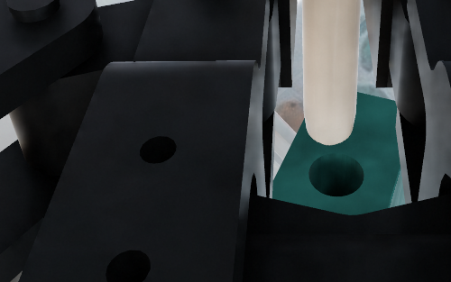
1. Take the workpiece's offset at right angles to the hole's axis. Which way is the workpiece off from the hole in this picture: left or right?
left
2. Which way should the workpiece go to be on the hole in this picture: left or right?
right
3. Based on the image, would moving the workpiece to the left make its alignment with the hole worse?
Yes
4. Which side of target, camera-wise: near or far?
Far.
